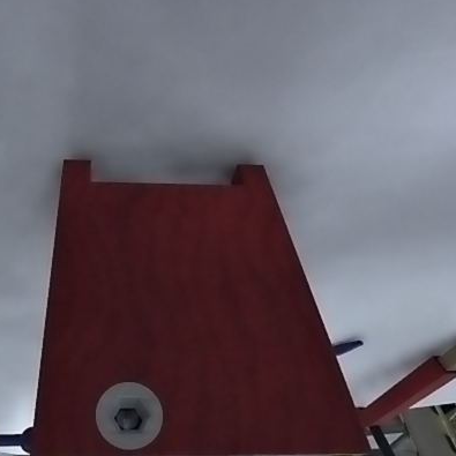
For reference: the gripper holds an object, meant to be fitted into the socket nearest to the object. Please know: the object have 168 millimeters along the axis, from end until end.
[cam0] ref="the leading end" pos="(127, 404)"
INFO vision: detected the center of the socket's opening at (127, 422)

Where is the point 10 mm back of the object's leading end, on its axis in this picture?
(127, 421)
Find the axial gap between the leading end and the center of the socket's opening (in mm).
1.4
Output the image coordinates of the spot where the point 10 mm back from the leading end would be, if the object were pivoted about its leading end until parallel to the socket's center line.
(125, 414)
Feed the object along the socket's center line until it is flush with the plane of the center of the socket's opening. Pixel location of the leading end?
(127, 403)
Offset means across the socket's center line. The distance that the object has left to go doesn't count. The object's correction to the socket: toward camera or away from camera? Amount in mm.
Toward camera, 4.6 mm.
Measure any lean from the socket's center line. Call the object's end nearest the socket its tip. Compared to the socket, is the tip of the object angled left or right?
Left.
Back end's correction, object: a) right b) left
b
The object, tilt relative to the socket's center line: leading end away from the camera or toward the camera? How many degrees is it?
10.4° away
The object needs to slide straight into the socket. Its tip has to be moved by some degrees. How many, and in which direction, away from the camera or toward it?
10.4 degrees, toward the camera.
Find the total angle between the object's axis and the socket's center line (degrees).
11.7
